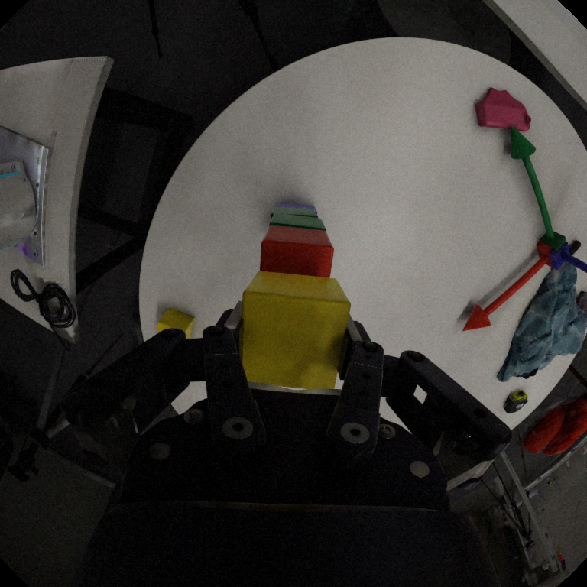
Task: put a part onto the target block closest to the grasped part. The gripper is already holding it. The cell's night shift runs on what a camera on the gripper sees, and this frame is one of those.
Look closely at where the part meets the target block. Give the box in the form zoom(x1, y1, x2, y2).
zoom(210, 180, 420, 390)
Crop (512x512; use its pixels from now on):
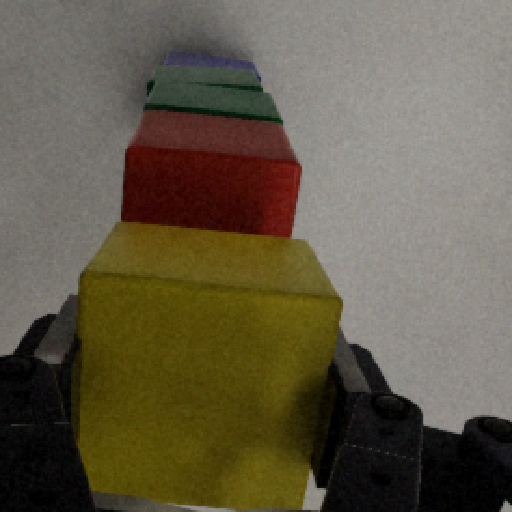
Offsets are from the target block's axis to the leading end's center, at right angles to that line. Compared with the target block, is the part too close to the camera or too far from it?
Too far
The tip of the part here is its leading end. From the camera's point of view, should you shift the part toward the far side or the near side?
The near side
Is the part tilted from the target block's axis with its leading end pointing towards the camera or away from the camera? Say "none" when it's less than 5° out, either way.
away
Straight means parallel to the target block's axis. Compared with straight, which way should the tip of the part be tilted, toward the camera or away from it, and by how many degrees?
Toward the camera, 10.4°
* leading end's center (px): (202, 321)
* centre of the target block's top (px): (205, 235)
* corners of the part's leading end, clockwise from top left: (113, 219), (309, 239), (282, 412), (103, 396)
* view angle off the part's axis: 20.2°
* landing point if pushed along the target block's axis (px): (203, 277)
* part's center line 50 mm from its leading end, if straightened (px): (199, 448)
